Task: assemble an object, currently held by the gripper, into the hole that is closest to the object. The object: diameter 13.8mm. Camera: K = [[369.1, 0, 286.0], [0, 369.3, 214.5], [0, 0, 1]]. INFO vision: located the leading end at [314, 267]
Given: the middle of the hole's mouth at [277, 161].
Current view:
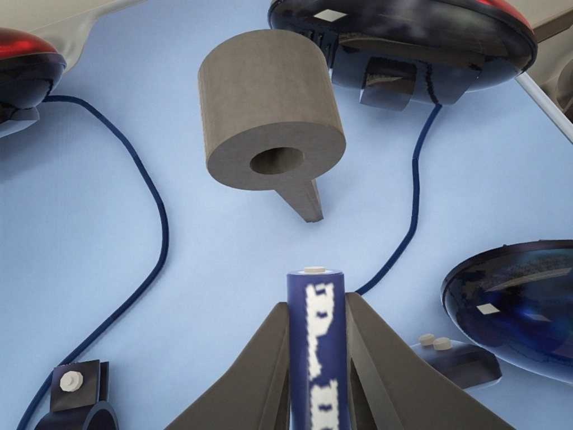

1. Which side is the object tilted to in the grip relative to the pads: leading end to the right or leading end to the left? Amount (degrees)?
1 deg left

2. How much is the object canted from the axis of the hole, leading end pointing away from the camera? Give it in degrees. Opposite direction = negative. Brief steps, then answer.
If it were straight, the object would be seen about 80° from end-on
It's seen about 95° from end-on
Its tail end leans 95 - 80 = 15° further from the camera, so its leading end points nearer to the camera
Answer: -15

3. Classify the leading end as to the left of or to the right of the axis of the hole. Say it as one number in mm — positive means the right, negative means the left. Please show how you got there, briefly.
Leading end at [314, 267], hole at [277, 161]
Gap along the axis ≈ 30.2 mm
Pushed straight in, it lands at [293, 156]
Its miss has a component of 16.3 px to the right
Scale that way ≈ 3.73 px/mm
Offset = 16.3 / 3.73 = 4.4 mm
Answer: 4.4

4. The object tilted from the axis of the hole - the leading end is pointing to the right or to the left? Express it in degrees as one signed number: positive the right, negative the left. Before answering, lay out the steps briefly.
Leading end at [314, 267]
30 mm back along its center line: [319, 395]
If it were straight, that would be at [341, 405]
The difference has a component of 19.3 px to the left
At about 4.45 px/mm, that's 19.3 / 4.45 = 4.3 mm
Its tail end leans asin(4.3 / 30) = 8° that way, so its leading end points to the right
Answer: 8

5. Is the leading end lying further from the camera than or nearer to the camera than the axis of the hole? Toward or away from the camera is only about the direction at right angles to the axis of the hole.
Nearer

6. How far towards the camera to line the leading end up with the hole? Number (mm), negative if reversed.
-1.2

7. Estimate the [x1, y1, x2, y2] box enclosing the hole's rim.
[249, 147, 305, 174]

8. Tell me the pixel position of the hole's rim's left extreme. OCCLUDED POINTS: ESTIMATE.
[249, 167]
